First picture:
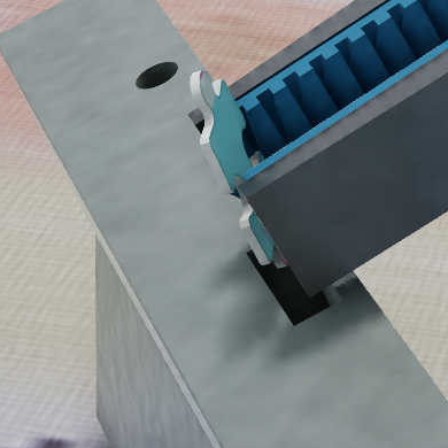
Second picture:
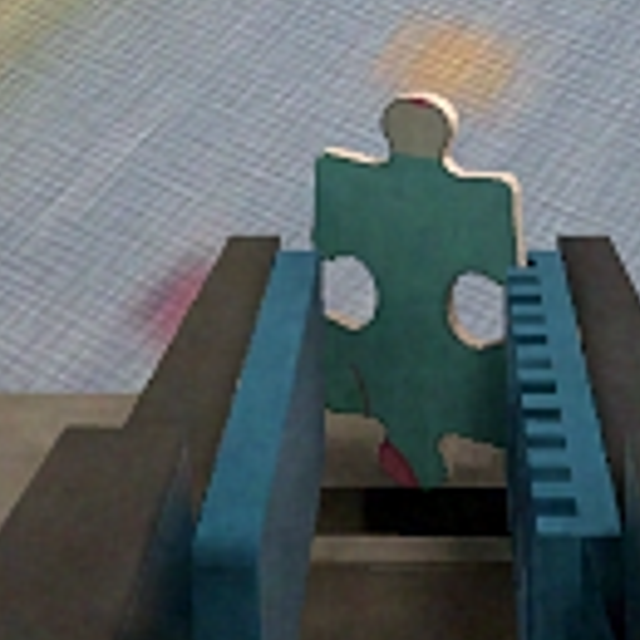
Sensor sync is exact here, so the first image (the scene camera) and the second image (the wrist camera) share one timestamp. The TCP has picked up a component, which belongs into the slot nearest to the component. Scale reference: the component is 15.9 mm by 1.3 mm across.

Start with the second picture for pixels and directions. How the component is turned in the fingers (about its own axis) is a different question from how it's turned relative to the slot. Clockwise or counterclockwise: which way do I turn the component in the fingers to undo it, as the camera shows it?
counterclockwise
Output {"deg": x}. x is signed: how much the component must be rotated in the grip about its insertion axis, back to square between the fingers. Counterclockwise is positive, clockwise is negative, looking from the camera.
{"deg": 24.4}
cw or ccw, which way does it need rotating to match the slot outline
ccw
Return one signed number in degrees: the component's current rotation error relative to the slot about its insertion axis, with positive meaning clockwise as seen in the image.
24.2
